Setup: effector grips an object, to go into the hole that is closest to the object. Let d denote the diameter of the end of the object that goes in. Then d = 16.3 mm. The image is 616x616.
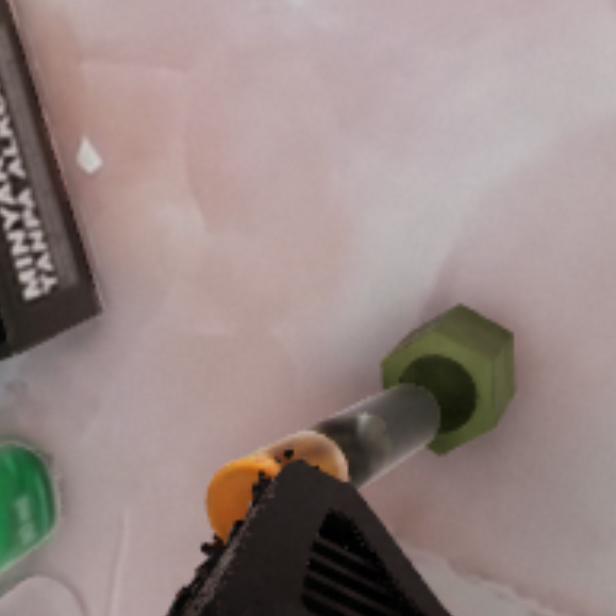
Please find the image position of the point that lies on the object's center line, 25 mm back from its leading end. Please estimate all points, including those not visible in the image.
(374, 435)
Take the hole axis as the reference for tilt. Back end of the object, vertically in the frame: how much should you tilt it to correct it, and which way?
7°, down
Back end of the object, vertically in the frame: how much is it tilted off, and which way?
7°, up
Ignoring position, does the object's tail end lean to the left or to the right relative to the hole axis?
Left
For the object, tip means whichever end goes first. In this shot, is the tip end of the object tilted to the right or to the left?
It's tilted to the right.
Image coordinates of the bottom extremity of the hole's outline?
(435, 433)
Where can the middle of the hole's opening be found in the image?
(436, 394)
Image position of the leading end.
(410, 414)
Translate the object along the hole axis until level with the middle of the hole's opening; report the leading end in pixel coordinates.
(414, 410)
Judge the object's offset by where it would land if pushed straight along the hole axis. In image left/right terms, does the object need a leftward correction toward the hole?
No
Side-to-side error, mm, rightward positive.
-5.5 mm
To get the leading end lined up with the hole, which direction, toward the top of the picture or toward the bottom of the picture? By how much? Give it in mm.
4.8 mm up
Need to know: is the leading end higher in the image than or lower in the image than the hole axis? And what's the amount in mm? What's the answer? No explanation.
4.8 mm lower
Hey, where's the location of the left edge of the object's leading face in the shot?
(380, 410)
